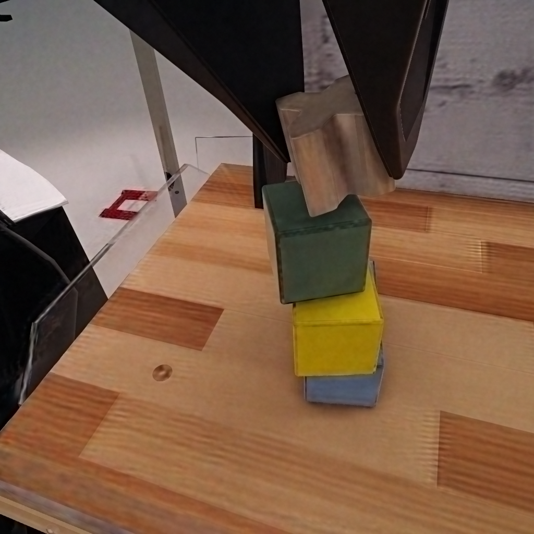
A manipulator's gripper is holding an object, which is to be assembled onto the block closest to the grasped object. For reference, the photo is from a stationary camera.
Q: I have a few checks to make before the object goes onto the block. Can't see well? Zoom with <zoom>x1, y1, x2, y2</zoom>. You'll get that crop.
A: <zoom>190, 0, 490, 300</zoom>
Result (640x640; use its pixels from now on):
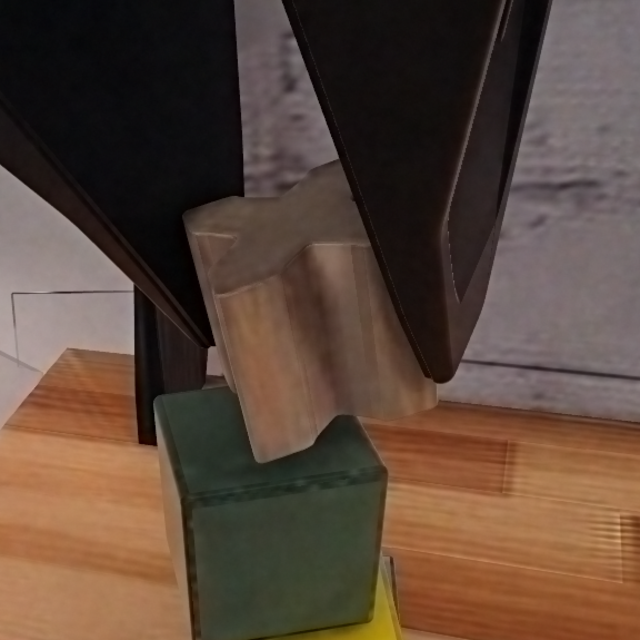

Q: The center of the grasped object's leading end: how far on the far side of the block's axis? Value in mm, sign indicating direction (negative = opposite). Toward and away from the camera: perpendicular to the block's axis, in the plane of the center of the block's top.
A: -2.1

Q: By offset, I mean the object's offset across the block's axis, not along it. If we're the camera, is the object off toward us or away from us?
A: toward us

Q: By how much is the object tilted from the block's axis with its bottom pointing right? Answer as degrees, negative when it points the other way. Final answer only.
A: 11.0

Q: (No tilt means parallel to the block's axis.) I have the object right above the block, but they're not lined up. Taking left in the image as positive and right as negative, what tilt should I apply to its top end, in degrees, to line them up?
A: -11.0°

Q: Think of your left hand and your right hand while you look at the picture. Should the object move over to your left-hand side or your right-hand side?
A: It should move over to the left-hand side.

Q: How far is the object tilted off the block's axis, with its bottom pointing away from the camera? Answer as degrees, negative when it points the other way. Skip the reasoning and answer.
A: 5.2

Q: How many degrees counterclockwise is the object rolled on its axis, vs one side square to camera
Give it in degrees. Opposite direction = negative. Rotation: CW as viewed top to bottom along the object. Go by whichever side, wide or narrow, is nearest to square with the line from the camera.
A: 10.9
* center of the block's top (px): [263, 428]
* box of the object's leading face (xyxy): [220, 317, 445, 467]
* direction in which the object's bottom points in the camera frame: [0.26, 0.68, 0.69]
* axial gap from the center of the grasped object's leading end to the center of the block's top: 8.1 mm
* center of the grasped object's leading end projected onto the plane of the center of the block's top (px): [321, 437]
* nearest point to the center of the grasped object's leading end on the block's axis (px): [264, 379]
